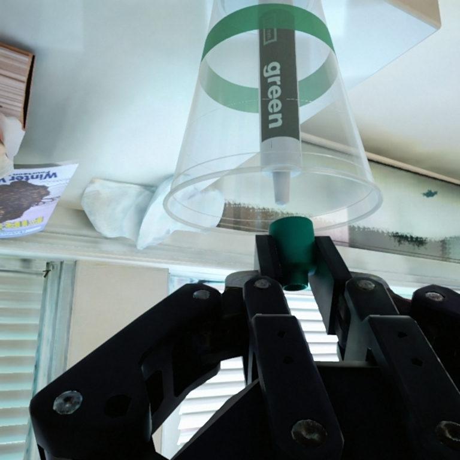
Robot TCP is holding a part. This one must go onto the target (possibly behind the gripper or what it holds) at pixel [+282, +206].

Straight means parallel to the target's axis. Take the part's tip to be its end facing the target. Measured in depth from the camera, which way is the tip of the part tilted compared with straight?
Away from the camera

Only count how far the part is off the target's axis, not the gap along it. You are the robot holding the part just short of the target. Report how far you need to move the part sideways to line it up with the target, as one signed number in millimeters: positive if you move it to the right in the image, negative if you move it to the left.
-3.0 mm

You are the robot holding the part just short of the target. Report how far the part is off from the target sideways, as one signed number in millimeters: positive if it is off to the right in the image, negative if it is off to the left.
+3.0 mm

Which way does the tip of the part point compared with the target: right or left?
Left
